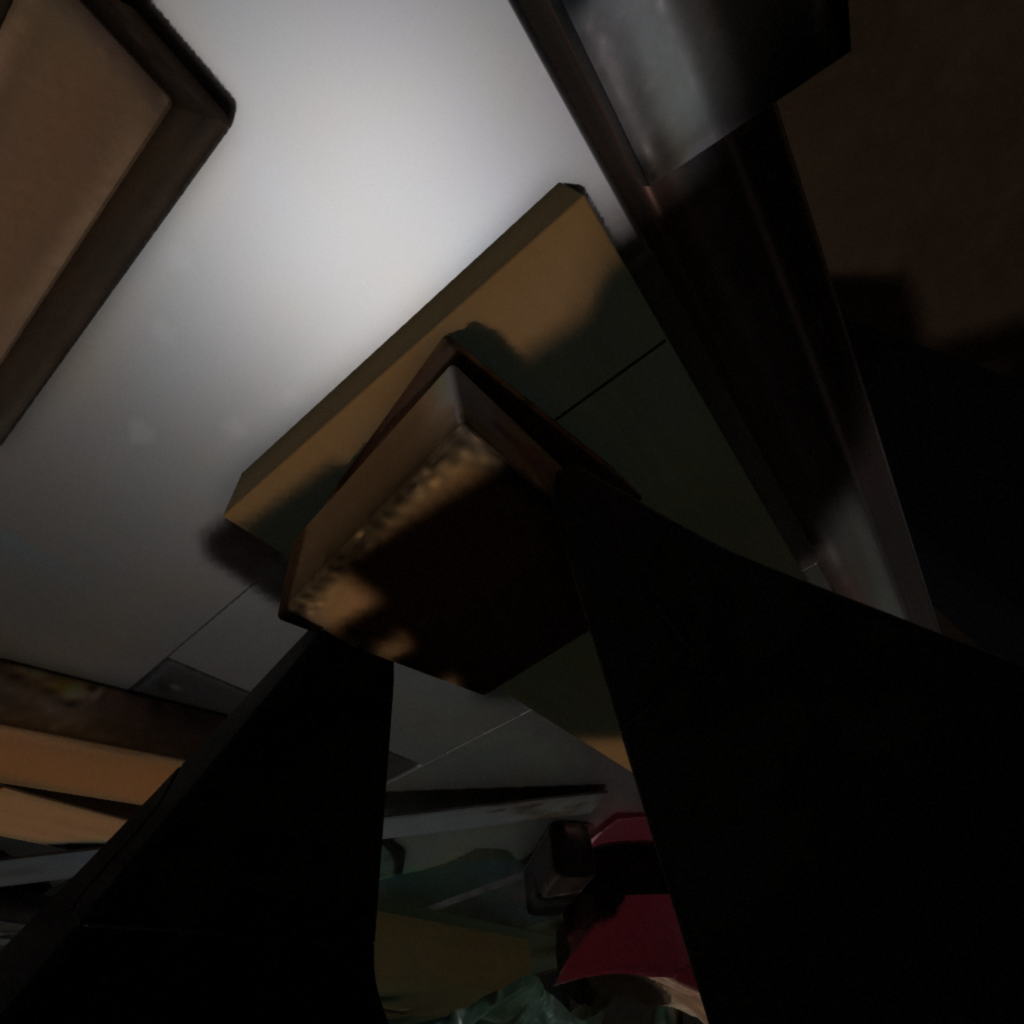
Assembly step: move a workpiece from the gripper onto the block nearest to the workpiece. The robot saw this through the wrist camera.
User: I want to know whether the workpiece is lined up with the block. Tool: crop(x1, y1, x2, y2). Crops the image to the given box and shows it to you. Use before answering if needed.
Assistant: crop(20, 110, 620, 710)
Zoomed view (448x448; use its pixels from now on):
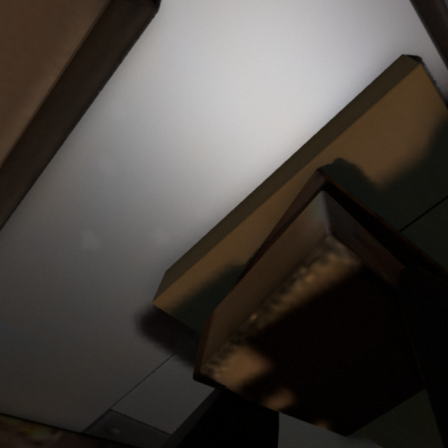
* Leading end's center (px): (332, 312)
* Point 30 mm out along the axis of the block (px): (351, 393)
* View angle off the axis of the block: 36.7 deg
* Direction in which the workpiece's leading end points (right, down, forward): [-0.11, -0.61, 0.78]
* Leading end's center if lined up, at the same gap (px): (347, 312)
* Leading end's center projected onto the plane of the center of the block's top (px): (332, 303)
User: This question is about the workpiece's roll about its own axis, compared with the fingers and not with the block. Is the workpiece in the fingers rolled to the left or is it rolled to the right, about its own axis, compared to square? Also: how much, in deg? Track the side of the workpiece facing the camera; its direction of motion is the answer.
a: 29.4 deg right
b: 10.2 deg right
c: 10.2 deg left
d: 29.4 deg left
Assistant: c
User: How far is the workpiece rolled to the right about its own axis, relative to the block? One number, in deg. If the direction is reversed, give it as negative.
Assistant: 6.2
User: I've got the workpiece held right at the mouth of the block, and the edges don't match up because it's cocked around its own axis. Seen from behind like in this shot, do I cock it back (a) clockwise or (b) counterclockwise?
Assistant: b
